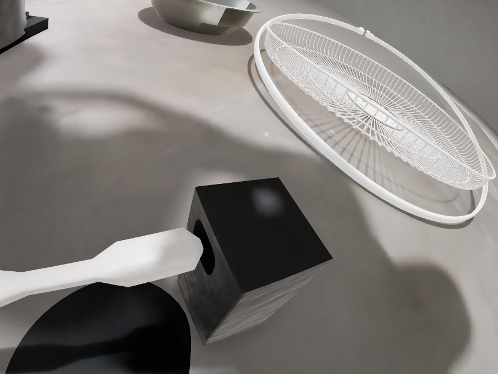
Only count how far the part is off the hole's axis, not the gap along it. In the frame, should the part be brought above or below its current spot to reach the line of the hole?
Below
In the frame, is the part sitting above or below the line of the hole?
Above
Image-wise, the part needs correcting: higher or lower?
Lower
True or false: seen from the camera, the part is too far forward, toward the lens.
True
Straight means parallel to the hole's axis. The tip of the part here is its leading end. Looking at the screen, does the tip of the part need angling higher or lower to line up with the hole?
Lower
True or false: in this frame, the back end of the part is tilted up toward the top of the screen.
False
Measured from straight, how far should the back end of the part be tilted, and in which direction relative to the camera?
4°, toward the camera
